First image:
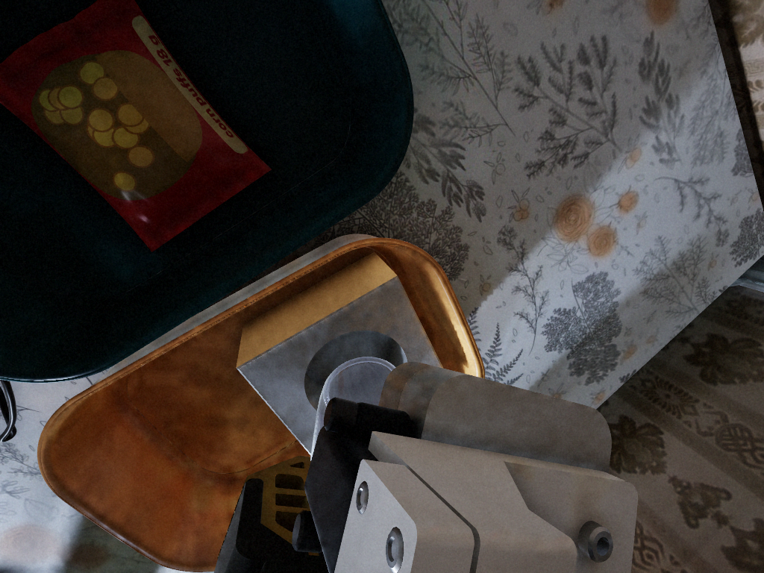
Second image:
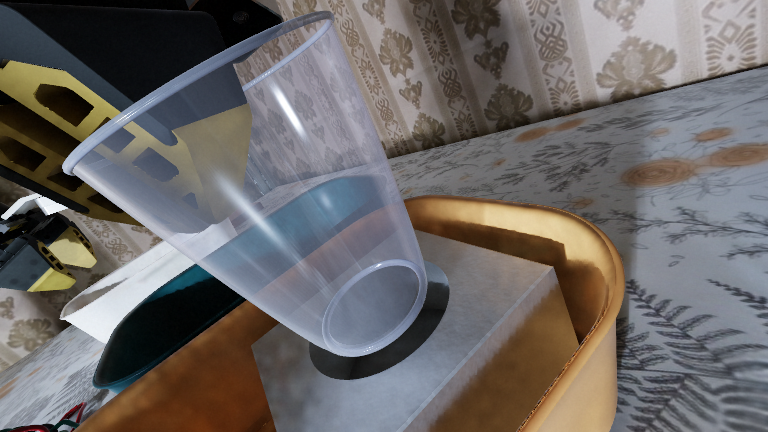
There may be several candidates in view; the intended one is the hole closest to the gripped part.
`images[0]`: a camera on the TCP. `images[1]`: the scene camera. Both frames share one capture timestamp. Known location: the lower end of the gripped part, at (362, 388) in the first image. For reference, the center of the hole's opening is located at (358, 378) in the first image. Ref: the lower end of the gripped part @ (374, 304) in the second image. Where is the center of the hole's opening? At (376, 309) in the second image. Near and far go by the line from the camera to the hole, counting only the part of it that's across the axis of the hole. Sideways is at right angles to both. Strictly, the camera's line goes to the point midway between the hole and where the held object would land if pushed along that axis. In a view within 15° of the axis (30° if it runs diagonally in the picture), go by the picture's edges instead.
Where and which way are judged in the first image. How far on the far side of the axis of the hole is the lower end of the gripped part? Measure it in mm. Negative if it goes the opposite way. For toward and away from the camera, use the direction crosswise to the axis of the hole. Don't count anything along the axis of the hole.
4.6

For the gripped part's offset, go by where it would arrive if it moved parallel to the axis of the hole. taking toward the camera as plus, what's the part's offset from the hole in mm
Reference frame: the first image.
-4.6 mm

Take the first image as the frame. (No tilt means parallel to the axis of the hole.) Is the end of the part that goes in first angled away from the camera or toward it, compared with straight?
toward

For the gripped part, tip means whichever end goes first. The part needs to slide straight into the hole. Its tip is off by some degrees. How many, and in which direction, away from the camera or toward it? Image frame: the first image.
3 degrees, toward the camera.

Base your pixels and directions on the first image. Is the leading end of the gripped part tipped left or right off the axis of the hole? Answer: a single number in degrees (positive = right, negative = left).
4

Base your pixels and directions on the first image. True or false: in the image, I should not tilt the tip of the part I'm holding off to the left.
False
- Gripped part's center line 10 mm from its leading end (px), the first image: (365, 399)
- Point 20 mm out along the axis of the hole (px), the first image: (365, 397)
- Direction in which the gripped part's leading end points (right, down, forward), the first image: [-0.22, -0.41, 0.89]
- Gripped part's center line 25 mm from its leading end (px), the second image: (342, 261)
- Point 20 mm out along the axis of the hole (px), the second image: (354, 274)
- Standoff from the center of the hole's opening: 5.8 mm
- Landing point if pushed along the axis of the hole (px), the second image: (380, 313)
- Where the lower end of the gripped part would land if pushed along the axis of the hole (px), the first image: (360, 383)
